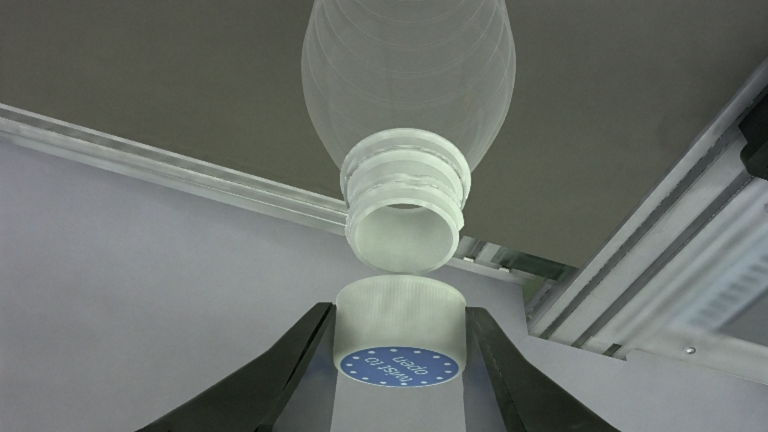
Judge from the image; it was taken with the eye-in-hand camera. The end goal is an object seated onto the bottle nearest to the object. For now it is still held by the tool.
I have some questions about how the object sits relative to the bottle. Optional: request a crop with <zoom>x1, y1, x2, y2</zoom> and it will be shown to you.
<zoom>220, 152, 500, 432</zoom>
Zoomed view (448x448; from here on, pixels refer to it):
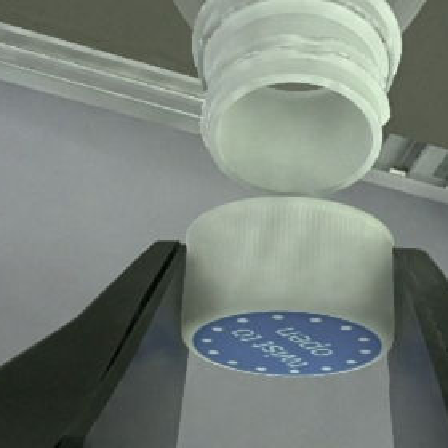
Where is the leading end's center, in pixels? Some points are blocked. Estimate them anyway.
(289, 243)
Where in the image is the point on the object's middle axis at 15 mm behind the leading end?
(286, 342)
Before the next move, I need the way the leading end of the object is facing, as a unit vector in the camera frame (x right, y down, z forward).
[0.04, -0.84, 0.54]
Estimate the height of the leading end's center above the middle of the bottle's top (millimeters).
6.2 mm
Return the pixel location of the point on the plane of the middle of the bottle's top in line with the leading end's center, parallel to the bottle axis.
(290, 210)
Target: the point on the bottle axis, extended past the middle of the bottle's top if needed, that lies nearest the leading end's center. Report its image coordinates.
(292, 174)
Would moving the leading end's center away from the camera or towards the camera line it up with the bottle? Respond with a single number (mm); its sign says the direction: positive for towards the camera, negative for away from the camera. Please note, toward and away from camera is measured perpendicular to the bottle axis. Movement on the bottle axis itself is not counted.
15.0
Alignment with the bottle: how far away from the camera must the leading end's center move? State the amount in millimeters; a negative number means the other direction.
-15.0
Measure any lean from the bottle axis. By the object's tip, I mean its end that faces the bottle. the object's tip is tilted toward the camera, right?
yes
